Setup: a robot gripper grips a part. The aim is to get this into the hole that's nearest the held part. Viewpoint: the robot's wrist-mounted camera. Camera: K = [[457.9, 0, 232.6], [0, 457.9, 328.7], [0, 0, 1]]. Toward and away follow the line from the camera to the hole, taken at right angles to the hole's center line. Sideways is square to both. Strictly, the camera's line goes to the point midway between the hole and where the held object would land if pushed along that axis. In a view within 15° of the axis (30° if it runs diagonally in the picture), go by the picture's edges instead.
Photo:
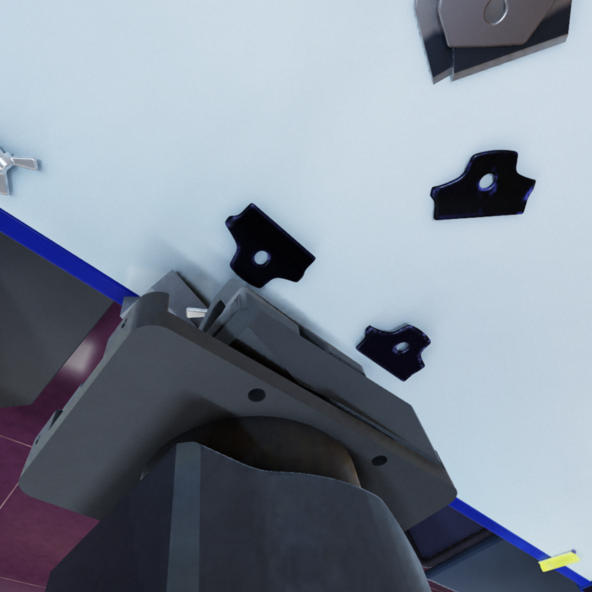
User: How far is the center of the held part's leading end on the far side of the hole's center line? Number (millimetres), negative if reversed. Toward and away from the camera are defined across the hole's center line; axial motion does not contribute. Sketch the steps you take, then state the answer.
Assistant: Leading end at x=203, y=327, hole at x=210, y=333
Gap along the axis ≈ 2.8 mm
Pushed straight in, it lands at x=200, y=330
Its miss has a component of 6.8 px to the near side
Scale that way ≈ 1.39 px/mm
Offset = 6.8 / 1.39 = 4.9 mm
Final answer: -4.9
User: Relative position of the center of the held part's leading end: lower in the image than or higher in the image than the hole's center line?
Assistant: Higher
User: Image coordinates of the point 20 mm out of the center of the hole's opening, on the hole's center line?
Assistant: x=238, y=314
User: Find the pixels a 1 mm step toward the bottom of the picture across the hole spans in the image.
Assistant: 2.1
